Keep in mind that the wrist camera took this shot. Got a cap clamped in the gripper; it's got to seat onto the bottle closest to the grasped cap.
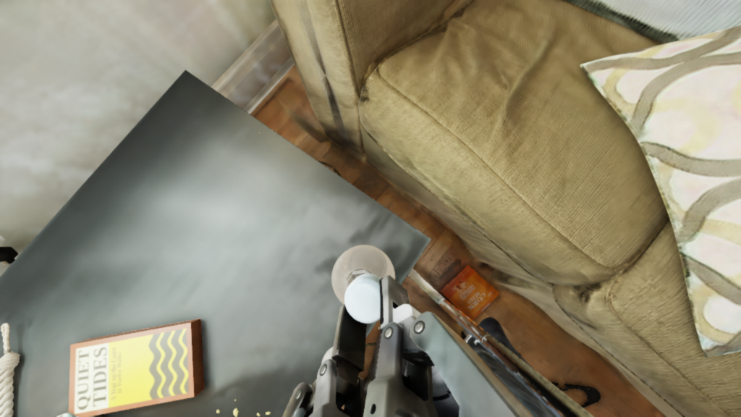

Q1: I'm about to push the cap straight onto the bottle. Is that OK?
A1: No. Tilt the cap's rear end 9 deg to the right and 6 deg toward the top of the picture, pivoting on its leading end. Shift the cap 7.0 mm to the left and 3.1 mm toward the top of the picture. Then slide it straight on.
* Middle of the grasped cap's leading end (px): [369, 294]
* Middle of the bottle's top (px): [360, 287]
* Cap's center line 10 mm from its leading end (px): [366, 299]
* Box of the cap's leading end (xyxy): [348, 273, 390, 316]
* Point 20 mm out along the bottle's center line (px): [358, 292]
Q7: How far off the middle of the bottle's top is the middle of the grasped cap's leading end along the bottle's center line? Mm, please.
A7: Unclear from nearly end-on: roughly 3 to 22 mm. A look from the side would help.
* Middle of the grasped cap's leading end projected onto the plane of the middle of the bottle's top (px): [369, 291]
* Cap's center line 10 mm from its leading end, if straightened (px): [368, 298]
